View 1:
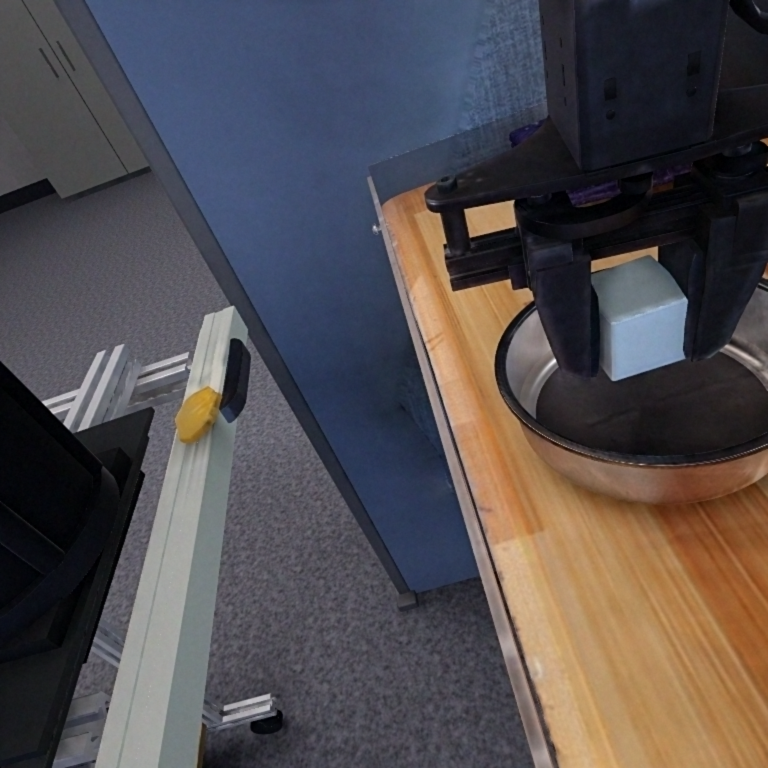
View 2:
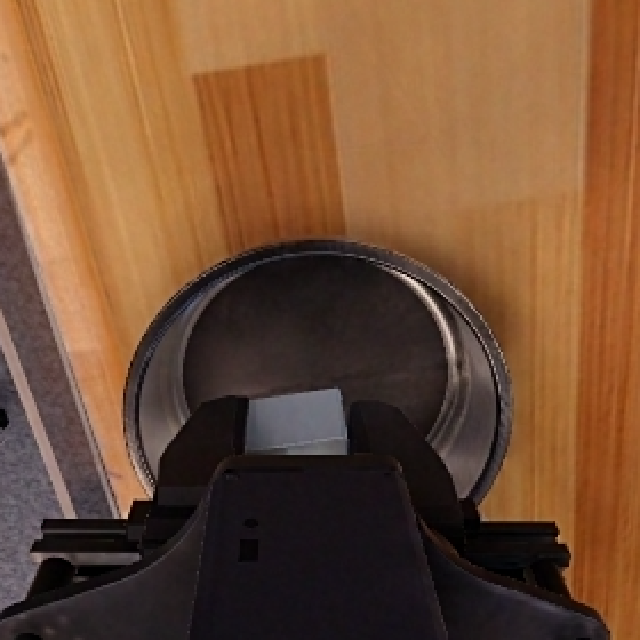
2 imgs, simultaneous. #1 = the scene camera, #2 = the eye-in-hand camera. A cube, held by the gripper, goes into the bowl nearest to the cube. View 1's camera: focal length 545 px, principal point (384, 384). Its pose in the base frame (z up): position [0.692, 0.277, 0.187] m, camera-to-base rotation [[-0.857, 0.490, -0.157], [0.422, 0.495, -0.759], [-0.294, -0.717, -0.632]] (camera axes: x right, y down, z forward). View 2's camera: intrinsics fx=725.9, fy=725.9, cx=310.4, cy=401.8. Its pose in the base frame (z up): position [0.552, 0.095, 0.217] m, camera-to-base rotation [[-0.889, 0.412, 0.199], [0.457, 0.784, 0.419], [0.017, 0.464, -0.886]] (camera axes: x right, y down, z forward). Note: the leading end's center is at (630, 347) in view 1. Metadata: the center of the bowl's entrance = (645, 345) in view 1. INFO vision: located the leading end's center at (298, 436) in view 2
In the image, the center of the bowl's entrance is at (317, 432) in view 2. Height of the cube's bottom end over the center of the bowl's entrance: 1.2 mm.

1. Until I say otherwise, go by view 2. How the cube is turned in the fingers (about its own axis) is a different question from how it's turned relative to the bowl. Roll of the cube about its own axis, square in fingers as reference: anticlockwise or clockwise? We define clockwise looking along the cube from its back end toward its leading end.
Anticlockwise
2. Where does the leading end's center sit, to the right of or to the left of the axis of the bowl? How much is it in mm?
4.8 mm left
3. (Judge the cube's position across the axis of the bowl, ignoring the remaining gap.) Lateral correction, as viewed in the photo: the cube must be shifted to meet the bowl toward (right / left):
Right
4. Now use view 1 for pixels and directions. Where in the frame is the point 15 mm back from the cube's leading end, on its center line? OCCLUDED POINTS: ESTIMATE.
(630, 309)
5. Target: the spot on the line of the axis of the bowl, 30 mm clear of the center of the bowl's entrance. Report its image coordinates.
(646, 263)
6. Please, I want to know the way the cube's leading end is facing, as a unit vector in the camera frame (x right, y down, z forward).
[0.29, 0.71, 0.65]
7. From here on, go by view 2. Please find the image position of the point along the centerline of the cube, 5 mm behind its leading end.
(298, 447)
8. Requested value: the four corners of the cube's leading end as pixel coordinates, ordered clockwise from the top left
(240, 400), (339, 385), (353, 471), (260, 484)
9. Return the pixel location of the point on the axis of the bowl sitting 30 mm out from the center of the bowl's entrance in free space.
(321, 504)
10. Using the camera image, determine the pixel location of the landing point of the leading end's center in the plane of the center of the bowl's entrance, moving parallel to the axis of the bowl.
(298, 434)
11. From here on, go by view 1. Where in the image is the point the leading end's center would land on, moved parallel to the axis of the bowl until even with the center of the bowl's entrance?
(630, 349)
